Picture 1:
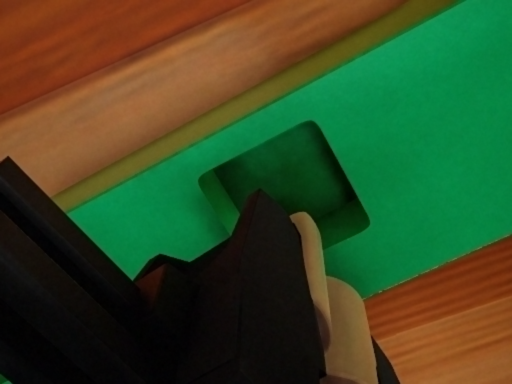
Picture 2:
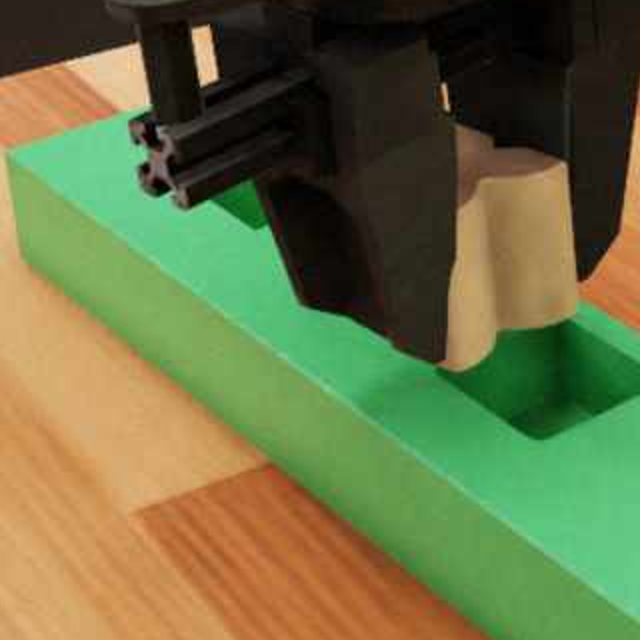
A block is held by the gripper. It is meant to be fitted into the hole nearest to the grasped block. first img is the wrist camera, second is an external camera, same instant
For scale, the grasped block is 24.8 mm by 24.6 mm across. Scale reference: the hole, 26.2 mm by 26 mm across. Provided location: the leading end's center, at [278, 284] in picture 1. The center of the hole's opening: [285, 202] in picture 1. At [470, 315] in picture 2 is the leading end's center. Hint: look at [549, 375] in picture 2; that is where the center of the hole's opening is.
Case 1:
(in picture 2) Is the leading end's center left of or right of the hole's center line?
Left
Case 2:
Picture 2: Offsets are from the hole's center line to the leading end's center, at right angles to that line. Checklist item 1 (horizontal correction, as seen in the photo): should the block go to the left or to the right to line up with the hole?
Right
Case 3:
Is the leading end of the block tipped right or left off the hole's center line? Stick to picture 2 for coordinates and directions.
Right
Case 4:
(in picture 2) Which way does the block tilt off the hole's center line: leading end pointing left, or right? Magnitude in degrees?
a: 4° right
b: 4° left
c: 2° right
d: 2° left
a
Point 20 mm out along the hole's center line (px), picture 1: [288, 252]
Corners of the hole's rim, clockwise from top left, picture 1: [193, 178], [314, 115], [373, 226], [258, 280]
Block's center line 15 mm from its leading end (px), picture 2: [459, 226]
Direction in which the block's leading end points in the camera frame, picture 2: [0.11, 0.87, 0.49]
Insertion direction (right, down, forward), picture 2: [0.03, 0.86, 0.50]
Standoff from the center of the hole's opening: 11 mm
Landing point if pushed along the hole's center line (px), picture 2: [472, 379]
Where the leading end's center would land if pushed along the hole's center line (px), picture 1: [277, 254]
